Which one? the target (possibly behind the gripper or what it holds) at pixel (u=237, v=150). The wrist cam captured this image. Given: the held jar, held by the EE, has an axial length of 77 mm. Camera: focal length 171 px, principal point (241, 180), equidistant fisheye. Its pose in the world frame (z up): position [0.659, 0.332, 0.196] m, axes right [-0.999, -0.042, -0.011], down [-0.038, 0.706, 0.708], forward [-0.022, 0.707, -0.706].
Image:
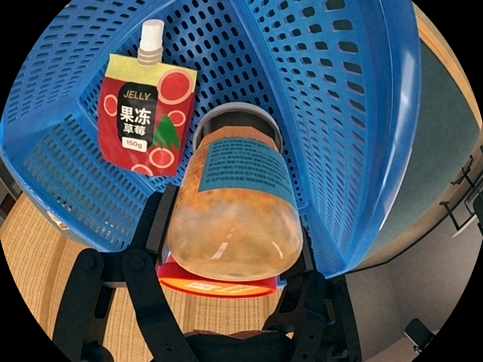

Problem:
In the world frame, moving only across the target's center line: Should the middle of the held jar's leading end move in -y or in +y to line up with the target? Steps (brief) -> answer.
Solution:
Move right ≈ -0.7 mm, along [-1.00, 0.01, 0.00]
Move away from the camera ≈ -4.0 mm, along [0.01, 1.00, 0.00]
y: -0.7 × 0.01 + -4.0 × 1.0 = -4.0 mm
Final answer: -y
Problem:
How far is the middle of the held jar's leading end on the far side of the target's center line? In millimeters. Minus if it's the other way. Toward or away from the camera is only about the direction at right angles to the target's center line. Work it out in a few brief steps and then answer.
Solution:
Leading end at (237, 163), target at (237, 150)
Gap along the axis ≈ 10.9 mm
Pushed straight in, it lands at (238, 154)
Its miss has a component of 4.2 px away from the camera
Scale that way ≈ 1.05 px/mm
Offset = 4.2 / 1.05 = 4.0 mm
Final answer: 4.0
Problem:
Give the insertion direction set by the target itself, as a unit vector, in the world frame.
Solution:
[0.00, 0.00, -1.00]
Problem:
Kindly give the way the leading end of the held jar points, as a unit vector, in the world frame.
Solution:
[0.00, -0.02, -1.00]
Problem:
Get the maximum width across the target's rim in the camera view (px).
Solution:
84 px
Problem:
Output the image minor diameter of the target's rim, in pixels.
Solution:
69 px
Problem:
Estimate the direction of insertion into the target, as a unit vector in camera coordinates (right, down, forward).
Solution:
[0.01, -0.71, 0.71]
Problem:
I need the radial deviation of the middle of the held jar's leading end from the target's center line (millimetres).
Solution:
4.1 mm
